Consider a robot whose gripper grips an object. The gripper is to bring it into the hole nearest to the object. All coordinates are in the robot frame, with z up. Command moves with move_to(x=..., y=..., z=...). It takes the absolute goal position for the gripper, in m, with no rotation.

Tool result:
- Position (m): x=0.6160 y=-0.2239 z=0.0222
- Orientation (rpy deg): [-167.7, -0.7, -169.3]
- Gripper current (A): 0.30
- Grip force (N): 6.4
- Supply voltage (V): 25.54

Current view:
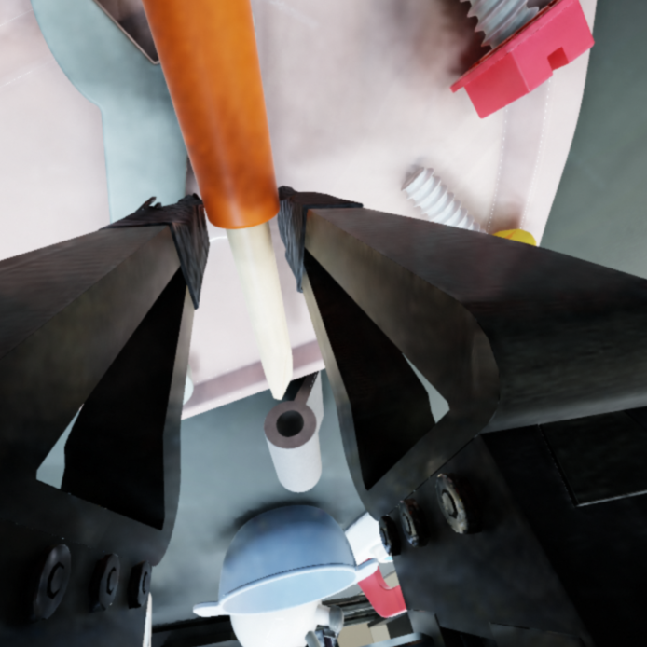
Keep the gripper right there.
move_to(x=0.6160, y=-0.2239, z=0.0222)
